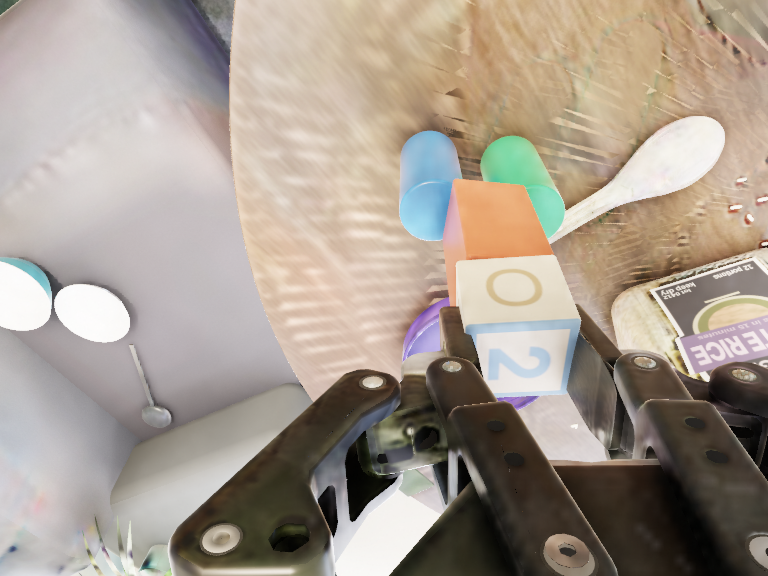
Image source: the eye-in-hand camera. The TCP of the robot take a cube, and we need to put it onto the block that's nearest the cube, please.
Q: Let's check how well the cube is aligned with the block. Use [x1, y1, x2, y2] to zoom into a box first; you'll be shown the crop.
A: [400, 200, 620, 420]
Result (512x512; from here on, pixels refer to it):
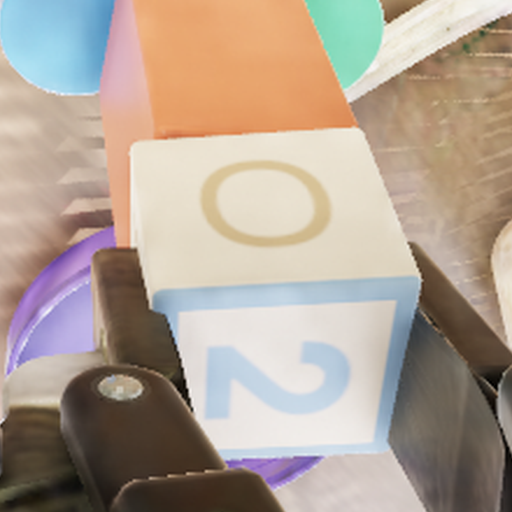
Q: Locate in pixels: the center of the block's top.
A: [240, 225]
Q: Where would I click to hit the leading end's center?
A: [239, 219]
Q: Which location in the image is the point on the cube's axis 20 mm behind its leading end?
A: [264, 319]
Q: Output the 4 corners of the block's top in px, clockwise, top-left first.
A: [156, 126], [372, 148], [316, 313], [119, 295]
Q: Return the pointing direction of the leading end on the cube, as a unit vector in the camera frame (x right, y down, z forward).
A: [0.02, -0.62, 0.78]
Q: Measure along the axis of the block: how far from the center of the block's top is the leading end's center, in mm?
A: 2 mm
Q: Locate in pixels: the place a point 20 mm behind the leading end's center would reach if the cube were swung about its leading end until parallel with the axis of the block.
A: [263, 312]
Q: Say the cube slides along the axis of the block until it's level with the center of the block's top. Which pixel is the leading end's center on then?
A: [237, 209]
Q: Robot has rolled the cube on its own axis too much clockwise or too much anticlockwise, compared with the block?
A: anticlockwise
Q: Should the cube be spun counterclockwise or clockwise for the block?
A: Clockwise
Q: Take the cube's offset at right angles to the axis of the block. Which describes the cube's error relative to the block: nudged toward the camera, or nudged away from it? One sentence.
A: It's nudged toward the camera.
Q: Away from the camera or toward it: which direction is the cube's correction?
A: Away from the camera.
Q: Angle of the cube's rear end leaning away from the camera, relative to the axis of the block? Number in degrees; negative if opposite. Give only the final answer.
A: +3
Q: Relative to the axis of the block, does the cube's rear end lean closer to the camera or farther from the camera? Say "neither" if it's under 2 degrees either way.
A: farther
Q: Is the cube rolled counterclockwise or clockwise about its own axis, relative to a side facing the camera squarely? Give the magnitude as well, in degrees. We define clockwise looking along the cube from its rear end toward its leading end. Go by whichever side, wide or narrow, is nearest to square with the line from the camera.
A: 13 degrees clockwise
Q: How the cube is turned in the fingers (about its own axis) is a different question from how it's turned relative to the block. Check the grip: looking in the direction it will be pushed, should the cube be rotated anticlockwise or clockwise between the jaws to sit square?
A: It should be rotated clockwise between the jaws.
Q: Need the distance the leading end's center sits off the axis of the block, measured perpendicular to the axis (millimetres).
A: 3
